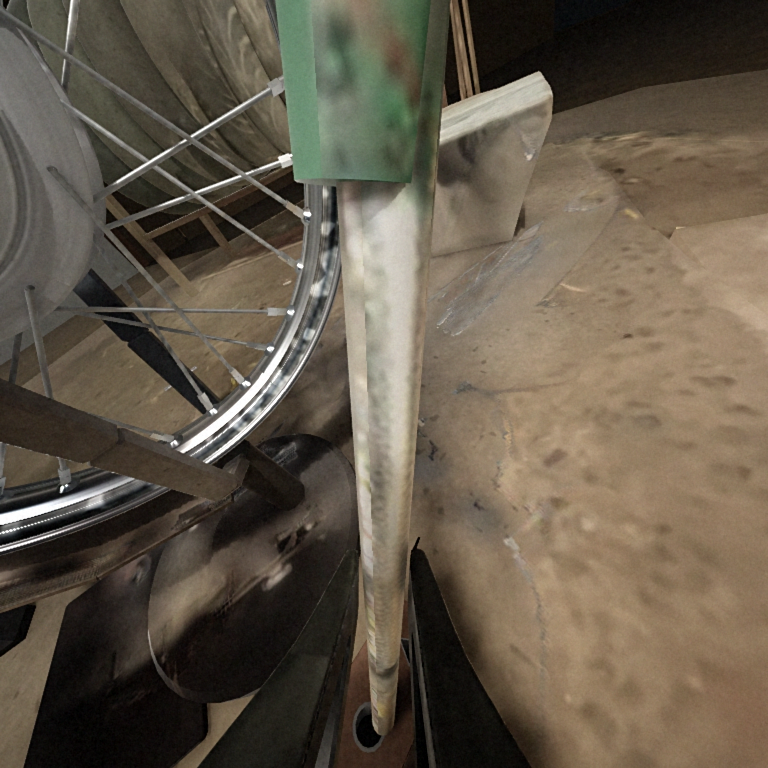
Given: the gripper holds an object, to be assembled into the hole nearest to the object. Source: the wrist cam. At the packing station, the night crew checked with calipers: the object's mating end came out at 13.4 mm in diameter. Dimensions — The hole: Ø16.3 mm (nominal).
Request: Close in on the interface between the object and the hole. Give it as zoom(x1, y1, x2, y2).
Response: zoom(330, 660, 430, 760)
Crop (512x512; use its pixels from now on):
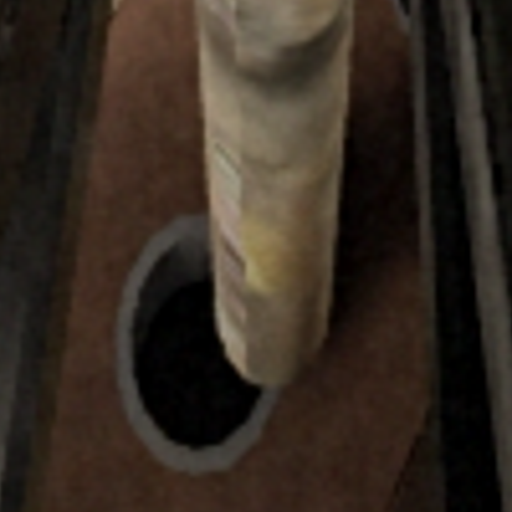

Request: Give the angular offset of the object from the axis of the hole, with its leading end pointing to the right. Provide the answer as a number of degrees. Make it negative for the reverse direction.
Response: 0

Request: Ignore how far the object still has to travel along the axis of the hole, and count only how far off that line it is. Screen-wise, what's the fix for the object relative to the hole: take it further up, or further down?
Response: Take it further down on the screen.

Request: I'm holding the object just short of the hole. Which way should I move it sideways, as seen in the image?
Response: Left.

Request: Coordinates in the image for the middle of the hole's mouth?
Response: (200, 337)

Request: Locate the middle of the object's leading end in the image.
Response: (273, 299)

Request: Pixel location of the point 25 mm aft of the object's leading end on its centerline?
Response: (274, 238)

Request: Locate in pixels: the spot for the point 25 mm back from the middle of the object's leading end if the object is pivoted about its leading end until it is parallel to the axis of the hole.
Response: (275, 242)

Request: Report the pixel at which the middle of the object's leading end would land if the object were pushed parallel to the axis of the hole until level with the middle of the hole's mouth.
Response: (272, 302)
